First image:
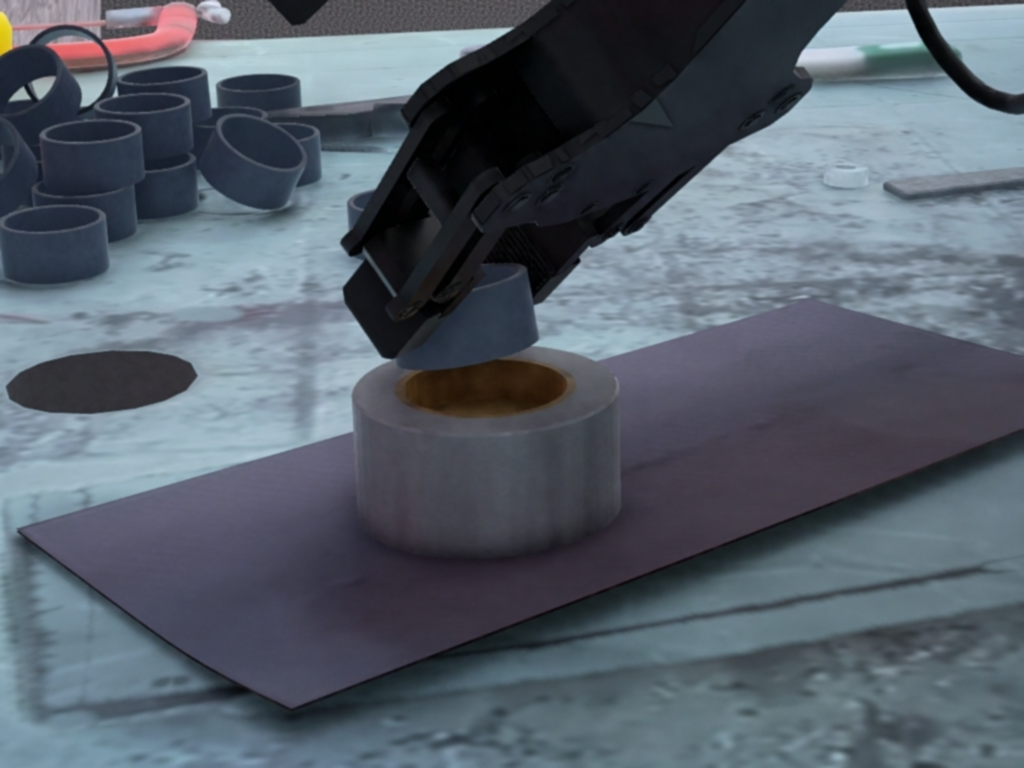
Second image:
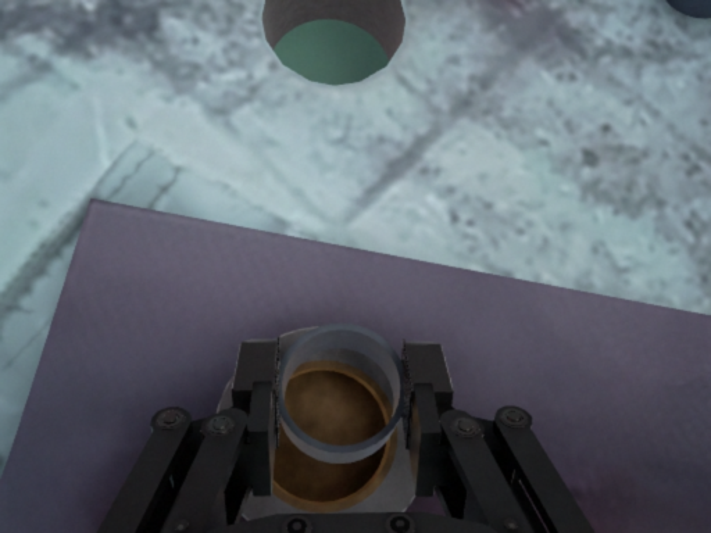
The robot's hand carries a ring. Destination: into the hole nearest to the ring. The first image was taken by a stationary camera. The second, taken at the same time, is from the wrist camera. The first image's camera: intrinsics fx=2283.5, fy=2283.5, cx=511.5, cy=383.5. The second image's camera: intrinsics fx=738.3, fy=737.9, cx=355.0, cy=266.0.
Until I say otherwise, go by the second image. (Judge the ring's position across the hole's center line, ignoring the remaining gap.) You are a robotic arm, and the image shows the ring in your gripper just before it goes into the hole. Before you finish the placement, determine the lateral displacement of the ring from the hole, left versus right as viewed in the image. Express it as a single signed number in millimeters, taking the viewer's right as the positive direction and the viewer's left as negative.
+3.5 mm
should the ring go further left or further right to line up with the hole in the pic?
further left
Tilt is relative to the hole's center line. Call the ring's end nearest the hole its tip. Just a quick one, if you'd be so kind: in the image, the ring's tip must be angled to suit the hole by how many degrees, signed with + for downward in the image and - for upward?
-11°
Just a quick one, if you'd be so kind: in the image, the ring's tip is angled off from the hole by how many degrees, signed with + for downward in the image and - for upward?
+11°
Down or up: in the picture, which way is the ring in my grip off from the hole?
up
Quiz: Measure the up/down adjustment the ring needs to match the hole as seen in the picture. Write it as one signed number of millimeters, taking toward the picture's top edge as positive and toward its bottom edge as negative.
-7.9 mm
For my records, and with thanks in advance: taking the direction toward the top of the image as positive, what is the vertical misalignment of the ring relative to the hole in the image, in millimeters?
+7.9 mm
